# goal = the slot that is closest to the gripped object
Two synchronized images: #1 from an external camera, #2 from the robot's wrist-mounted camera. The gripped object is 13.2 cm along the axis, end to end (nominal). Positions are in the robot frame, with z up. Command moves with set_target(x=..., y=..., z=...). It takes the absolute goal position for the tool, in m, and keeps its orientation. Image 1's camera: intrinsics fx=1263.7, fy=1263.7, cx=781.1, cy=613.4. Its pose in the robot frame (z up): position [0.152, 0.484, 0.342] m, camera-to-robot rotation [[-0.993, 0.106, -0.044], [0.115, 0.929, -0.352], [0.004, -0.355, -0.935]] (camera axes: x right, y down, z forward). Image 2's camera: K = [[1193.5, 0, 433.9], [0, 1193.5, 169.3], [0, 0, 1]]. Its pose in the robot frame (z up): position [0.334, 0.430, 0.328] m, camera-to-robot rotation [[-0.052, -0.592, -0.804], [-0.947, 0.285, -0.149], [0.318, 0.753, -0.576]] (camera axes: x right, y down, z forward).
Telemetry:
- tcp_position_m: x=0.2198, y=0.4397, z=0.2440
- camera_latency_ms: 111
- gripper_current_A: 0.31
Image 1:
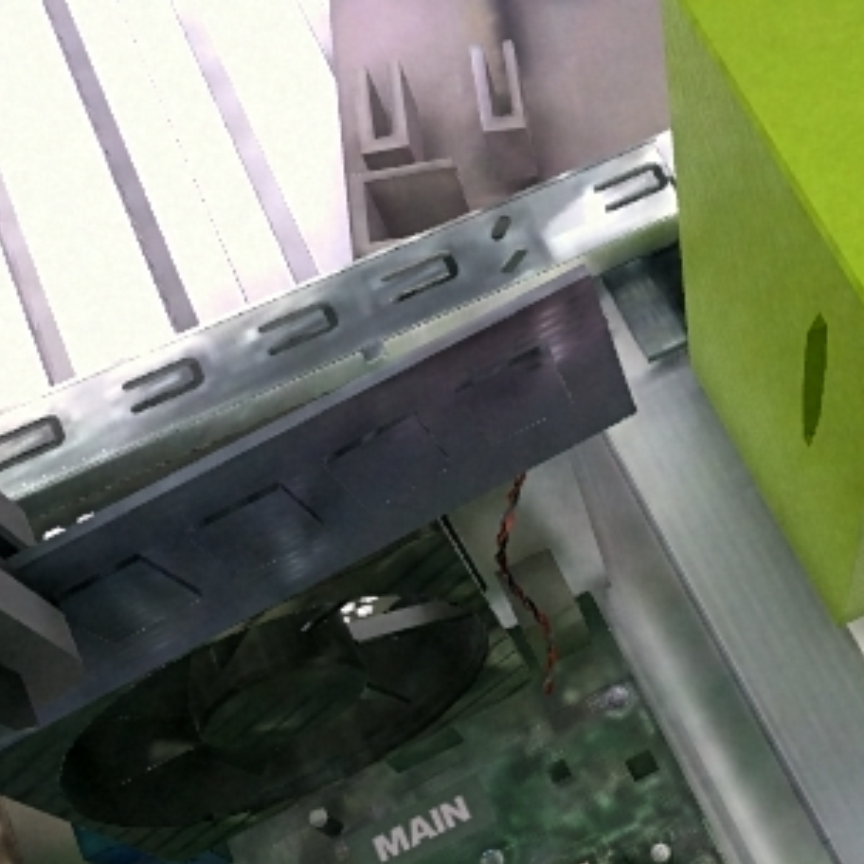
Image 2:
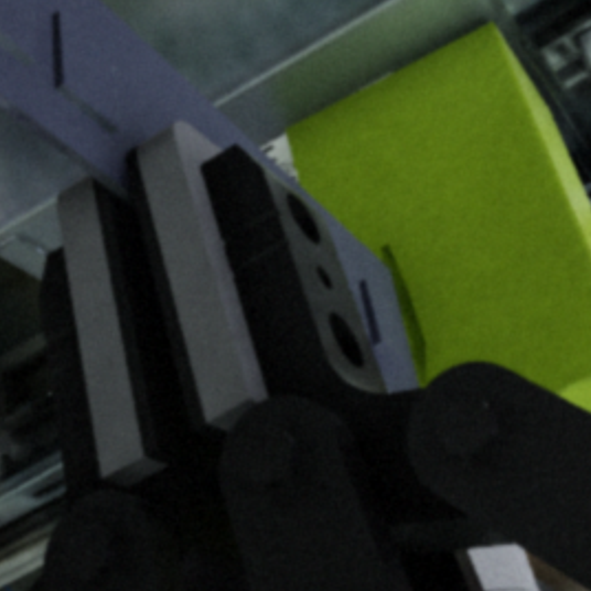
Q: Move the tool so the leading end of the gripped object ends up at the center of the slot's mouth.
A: set_target(x=0.1991, y=0.4360, z=0.2267)
